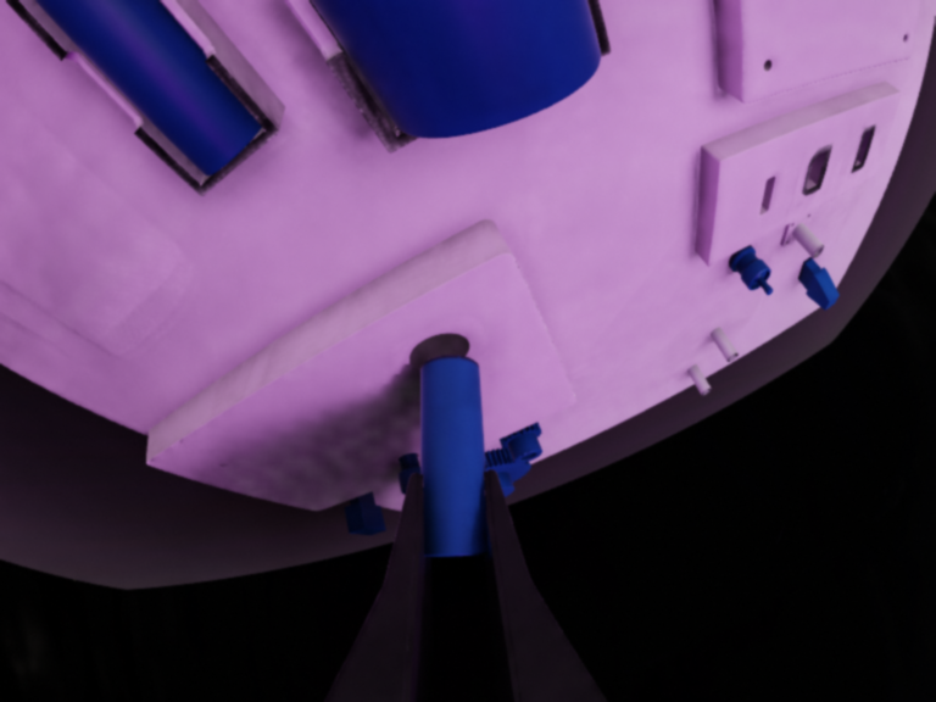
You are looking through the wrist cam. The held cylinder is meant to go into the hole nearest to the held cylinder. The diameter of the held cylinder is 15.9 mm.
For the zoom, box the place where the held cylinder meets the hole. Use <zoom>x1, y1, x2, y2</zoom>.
<zoom>230, 270, 560, 600</zoom>
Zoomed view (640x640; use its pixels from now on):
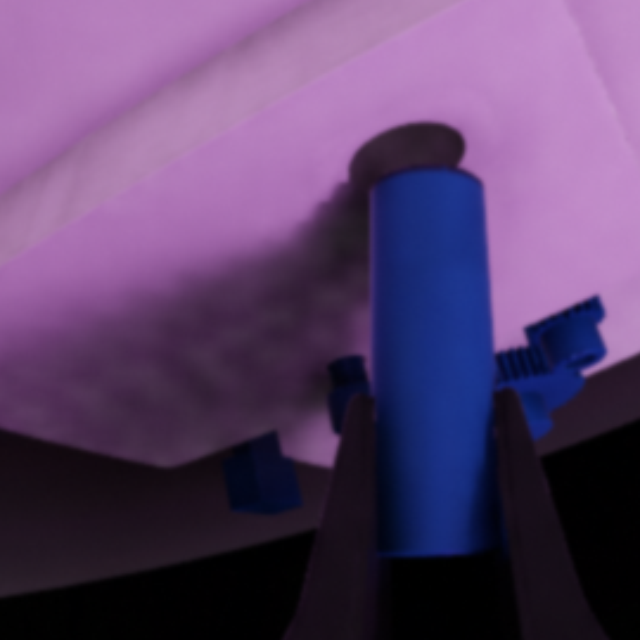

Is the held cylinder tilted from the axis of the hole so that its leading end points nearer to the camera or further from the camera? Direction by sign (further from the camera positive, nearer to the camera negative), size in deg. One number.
-5

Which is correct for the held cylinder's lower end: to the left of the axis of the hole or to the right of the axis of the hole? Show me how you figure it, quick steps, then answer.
Leading end at (427, 188), hole at (407, 161)
Gap along the axis ≈ 5.7 mm
Pushed straight in, it lands at (417, 156)
Its miss has a component of 10.3 px to the right
Scale that way ≈ 6.94 px/mm
Offset = 10.3 / 6.94 = 1.5 mm
Answer: Right
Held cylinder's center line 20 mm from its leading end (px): (431, 326)
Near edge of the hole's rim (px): (396, 127)
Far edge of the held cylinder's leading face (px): (435, 211)
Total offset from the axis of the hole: 1.6 mm
